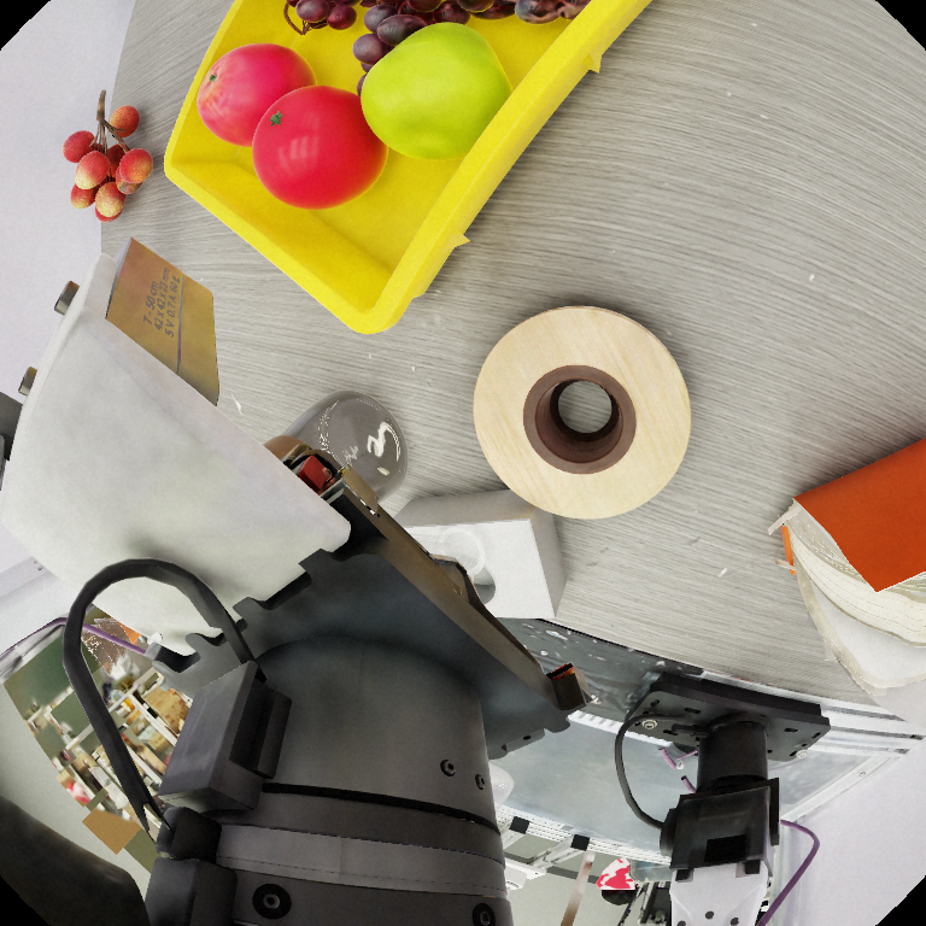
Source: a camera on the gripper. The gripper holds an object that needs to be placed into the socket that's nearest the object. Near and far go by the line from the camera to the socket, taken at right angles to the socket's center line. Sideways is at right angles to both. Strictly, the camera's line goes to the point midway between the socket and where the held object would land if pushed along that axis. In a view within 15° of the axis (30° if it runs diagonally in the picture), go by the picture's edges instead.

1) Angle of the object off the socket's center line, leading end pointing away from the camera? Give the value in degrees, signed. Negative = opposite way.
5
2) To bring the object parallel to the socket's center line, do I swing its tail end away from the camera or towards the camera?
away
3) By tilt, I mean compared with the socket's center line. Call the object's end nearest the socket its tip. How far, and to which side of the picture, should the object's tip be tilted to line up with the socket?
10° to the left
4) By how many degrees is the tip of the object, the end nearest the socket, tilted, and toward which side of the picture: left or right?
10° to the right
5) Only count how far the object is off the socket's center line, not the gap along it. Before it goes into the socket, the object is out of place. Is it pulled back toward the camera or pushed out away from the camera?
Pulled back
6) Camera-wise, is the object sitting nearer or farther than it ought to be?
nearer
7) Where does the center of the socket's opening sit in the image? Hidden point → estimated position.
(463, 581)
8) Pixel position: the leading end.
(461, 551)
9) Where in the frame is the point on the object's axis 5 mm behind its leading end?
(457, 554)
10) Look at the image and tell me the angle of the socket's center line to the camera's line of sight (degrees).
47°
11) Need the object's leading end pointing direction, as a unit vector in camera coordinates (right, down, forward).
[0.49, -0.26, 0.83]
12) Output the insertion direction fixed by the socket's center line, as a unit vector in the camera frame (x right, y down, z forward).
[0.38, -0.41, 0.83]
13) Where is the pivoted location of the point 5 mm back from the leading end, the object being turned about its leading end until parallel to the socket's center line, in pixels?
(458, 555)
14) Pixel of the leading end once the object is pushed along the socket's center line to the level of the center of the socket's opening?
(466, 544)
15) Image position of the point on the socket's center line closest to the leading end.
(459, 589)
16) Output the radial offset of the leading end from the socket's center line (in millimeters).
33.0 mm
